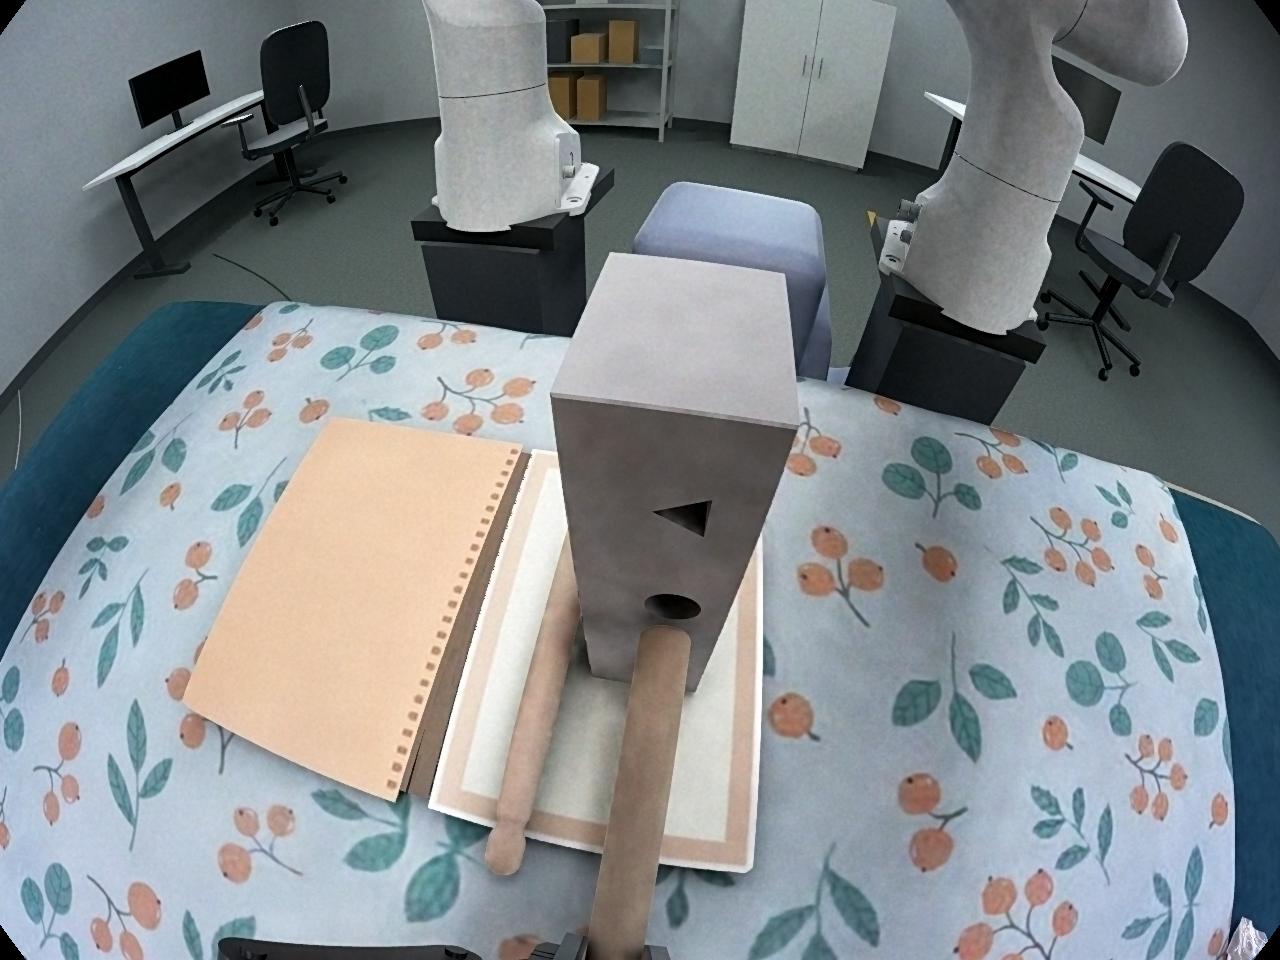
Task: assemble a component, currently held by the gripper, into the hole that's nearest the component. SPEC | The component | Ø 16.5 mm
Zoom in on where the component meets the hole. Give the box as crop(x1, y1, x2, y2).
crop(530, 540, 790, 800)
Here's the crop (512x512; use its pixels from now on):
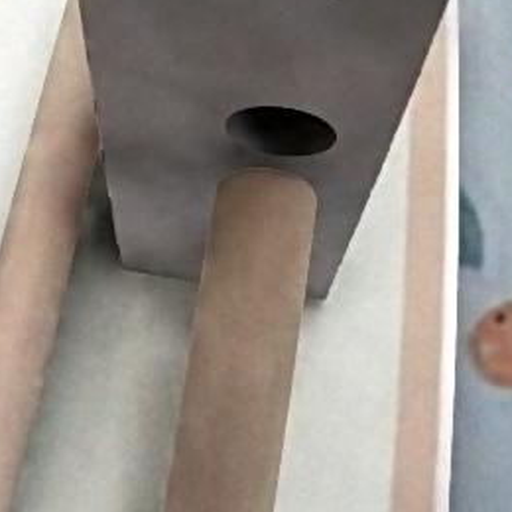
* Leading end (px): (269, 172)
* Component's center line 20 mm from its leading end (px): (252, 290)
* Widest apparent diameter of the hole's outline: 112 px
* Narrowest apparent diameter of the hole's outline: 48 px
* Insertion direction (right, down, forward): [0.15, -0.77, 0.62]
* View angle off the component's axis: 73°
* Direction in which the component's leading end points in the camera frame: [0.15, -0.84, 0.53]
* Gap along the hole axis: 3 mm
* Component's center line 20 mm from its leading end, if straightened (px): (252, 286)
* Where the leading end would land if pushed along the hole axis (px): (271, 158)
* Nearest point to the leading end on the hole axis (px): (278, 147)
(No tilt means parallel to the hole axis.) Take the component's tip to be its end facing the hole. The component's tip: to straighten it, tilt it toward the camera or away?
Away, by 7°.
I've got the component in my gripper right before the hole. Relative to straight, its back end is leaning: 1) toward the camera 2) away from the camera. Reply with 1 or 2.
2
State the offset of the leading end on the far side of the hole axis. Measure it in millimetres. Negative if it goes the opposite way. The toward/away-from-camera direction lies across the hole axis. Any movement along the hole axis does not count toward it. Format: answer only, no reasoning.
10
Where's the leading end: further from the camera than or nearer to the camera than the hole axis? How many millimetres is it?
10 mm further
